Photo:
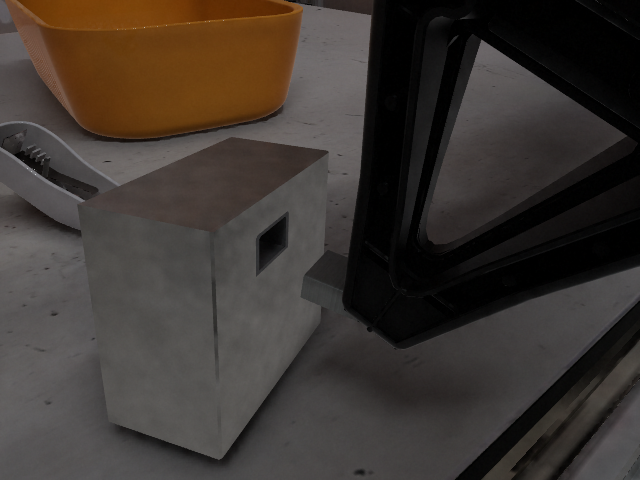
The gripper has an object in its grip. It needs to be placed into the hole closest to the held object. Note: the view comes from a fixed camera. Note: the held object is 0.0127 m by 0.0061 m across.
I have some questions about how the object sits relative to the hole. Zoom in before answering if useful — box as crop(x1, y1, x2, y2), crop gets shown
crop(170, 170, 390, 390)
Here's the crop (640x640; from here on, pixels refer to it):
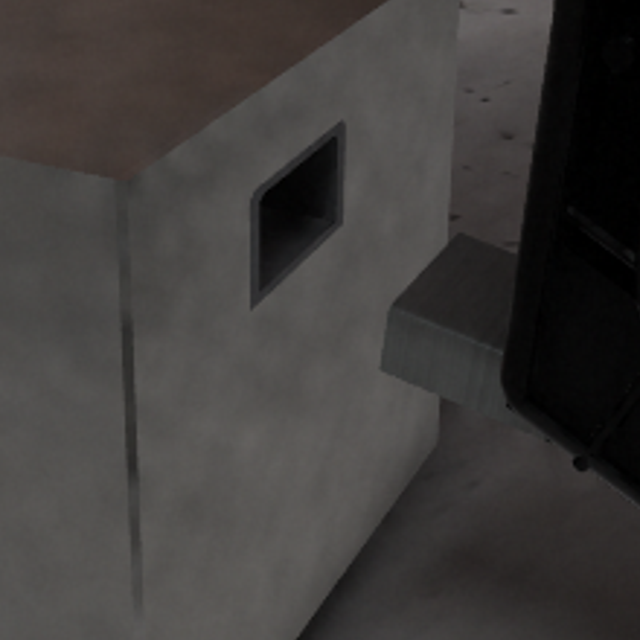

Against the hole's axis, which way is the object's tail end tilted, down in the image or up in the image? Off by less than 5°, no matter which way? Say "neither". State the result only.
down

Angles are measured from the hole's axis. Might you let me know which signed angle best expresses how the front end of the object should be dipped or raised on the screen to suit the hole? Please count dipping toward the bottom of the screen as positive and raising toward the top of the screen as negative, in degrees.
+9°

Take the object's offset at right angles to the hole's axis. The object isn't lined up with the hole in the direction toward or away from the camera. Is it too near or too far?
Too near

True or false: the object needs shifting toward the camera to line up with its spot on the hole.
False

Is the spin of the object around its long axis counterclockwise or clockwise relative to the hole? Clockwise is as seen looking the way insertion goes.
counterclockwise

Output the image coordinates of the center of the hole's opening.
(300, 210)

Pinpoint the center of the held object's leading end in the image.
(421, 297)

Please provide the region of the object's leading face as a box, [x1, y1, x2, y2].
[378, 228, 461, 370]

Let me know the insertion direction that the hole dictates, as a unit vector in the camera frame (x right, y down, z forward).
[-0.93, -0.18, 0.31]

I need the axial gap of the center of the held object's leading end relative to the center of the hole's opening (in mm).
14.4

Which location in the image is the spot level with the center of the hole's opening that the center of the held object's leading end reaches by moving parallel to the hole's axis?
(255, 261)

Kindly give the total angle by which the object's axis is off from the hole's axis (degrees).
10
